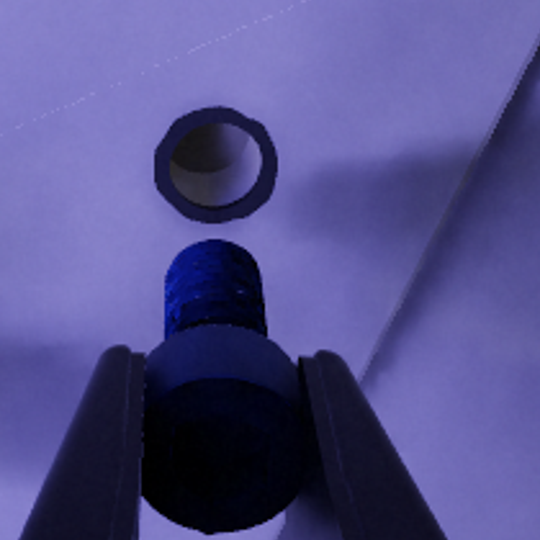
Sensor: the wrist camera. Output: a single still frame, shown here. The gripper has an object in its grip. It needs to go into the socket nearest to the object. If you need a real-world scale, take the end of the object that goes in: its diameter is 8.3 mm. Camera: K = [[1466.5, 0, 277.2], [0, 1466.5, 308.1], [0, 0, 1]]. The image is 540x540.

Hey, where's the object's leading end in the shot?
(213, 280)
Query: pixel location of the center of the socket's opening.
(216, 167)
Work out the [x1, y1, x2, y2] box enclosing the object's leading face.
[165, 235, 261, 323]
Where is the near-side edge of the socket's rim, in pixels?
(204, 124)
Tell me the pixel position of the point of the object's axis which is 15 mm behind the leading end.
(214, 365)
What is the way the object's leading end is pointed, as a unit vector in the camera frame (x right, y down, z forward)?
[-0.04, -0.45, 0.89]
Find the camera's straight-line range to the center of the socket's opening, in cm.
13.9 cm
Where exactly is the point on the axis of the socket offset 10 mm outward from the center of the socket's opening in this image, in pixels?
(229, 209)
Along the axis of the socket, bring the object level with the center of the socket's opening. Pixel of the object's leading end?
(193, 201)
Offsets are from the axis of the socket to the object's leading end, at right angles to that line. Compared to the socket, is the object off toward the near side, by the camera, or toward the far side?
Toward the far side, 2.7 mm.
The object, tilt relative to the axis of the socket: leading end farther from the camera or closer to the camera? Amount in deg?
2 deg farther
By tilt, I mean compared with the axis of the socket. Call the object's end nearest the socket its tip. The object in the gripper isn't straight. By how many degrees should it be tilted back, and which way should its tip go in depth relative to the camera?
2°, tip toward the camera
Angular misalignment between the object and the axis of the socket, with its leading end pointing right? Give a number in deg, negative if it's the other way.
6
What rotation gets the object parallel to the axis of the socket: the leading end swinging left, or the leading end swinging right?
left
